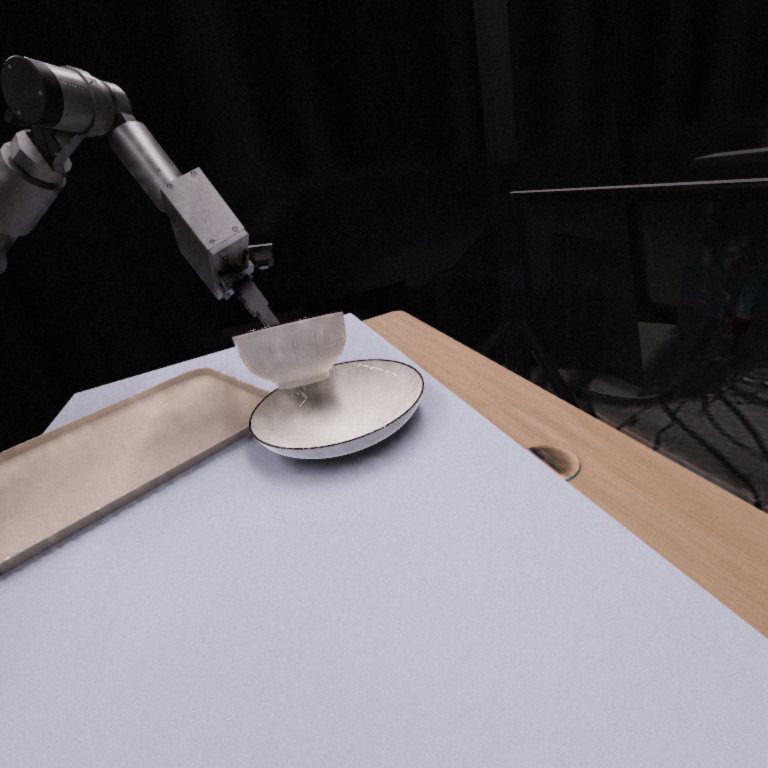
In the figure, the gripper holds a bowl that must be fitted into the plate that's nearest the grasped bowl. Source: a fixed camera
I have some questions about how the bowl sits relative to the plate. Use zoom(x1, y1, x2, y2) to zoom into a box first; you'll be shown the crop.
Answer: zoom(180, 140, 550, 510)
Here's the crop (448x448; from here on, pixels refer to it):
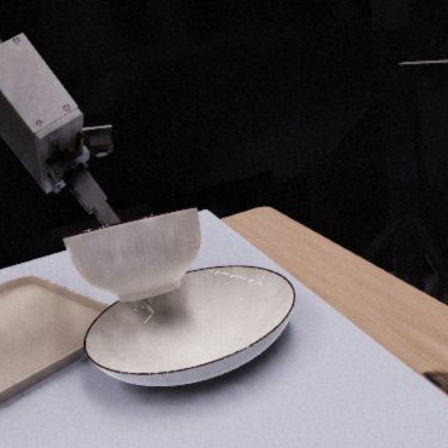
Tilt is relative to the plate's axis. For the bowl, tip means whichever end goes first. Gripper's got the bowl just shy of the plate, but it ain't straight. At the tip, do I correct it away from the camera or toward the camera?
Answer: Away
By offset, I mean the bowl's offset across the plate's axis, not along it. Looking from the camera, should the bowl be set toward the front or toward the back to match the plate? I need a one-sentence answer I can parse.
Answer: It should be set toward the front.
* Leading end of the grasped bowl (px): (150, 293)
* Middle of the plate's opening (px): (189, 310)
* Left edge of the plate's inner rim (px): (85, 341)
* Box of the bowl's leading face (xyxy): [119, 285, 180, 302]
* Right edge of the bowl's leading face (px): (180, 286)
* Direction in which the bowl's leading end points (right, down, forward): [0.23, 0.96, 0.16]
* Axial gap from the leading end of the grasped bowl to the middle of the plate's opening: 10.1 mm
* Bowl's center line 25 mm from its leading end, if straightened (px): (142, 268)
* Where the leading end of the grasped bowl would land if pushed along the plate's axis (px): (153, 303)
